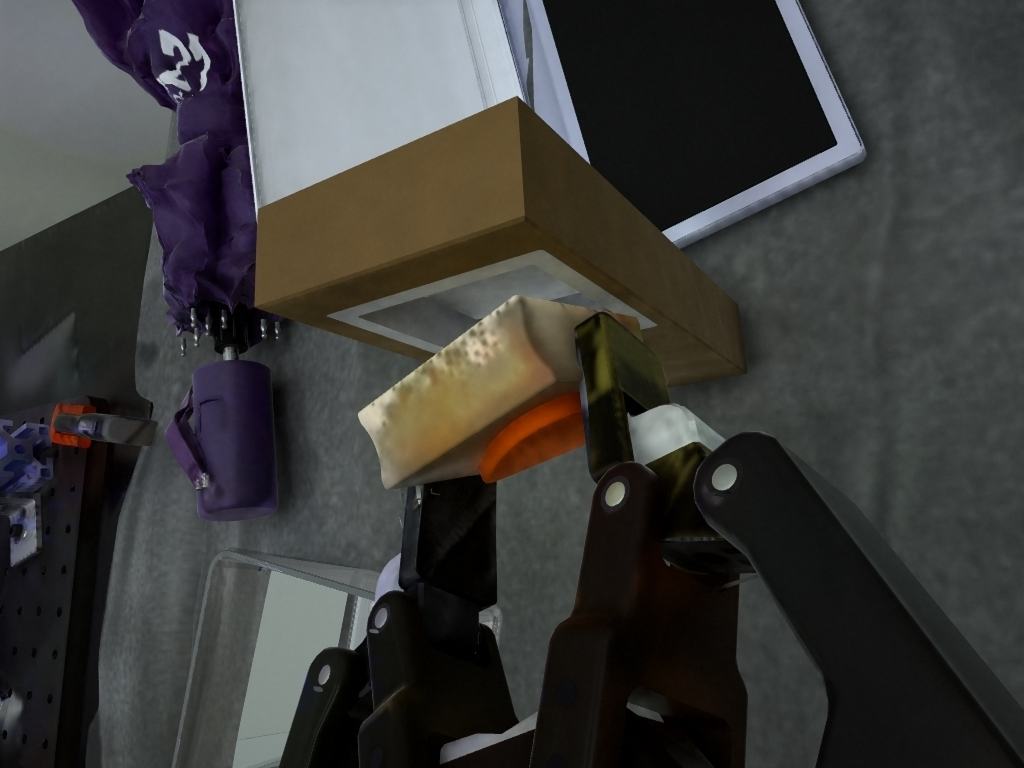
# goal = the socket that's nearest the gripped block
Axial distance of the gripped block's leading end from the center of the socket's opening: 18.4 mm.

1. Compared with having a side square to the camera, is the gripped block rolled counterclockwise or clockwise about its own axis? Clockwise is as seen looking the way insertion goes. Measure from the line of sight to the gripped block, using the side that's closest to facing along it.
counterclockwise
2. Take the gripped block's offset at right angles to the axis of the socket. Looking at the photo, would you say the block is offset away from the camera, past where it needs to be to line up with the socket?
No
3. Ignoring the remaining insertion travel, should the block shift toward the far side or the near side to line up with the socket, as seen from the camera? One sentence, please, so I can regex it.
It should shift toward the far side.
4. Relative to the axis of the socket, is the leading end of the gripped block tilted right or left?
left
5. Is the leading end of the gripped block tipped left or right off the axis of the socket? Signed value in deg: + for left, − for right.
+20
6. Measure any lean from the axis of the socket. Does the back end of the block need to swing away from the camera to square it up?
Yes
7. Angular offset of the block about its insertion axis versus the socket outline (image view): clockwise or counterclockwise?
counterclockwise
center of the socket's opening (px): [501, 320]
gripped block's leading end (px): [502, 361]
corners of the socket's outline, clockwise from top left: [356, 316], [533, 264], [632, 324], [478, 360]
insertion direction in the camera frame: [-0.05, -0.97, 0.24]
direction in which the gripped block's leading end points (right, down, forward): [-0.39, -0.88, 0.28]
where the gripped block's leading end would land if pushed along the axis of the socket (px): [498, 285]
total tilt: 20°
